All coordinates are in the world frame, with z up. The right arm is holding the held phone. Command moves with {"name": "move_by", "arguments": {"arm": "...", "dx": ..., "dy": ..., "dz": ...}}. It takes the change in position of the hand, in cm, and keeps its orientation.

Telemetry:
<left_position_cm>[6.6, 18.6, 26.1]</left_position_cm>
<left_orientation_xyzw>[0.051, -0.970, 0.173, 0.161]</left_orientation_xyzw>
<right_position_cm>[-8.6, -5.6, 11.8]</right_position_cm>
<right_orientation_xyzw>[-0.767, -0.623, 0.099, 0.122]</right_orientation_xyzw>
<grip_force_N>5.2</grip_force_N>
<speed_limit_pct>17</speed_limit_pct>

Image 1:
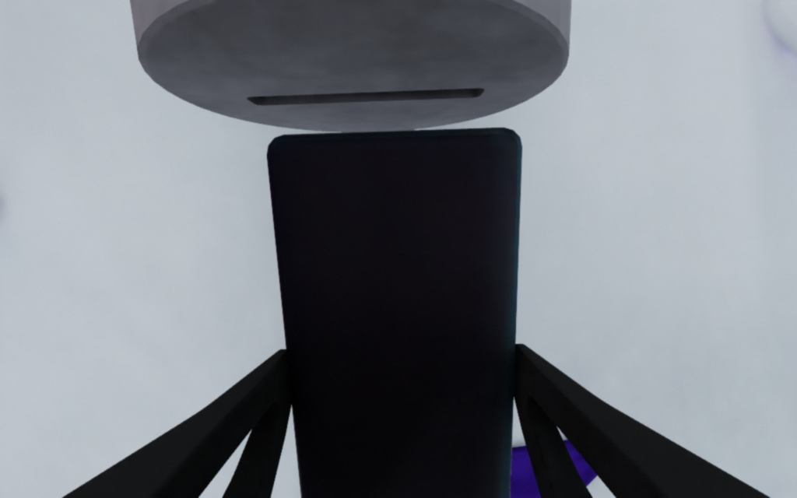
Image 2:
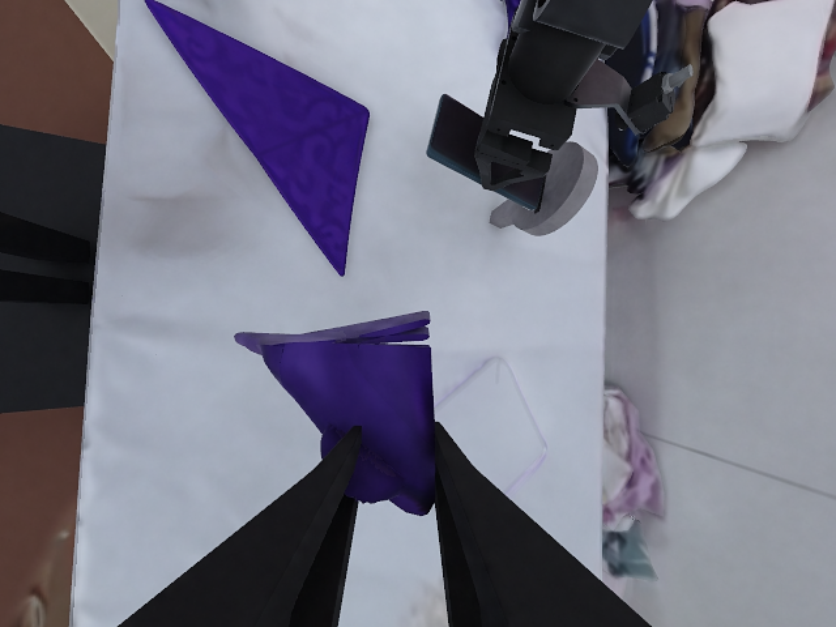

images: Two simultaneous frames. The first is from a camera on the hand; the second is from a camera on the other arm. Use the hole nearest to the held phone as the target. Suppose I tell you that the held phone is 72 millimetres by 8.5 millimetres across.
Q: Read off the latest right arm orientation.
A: [-0.767, -0.623, 0.099, 0.122]

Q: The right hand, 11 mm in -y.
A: {"name": "move_by", "arguments": {"arm": "right", "dx": 0.0, "dy": -1.1, "dz": 0.0}}
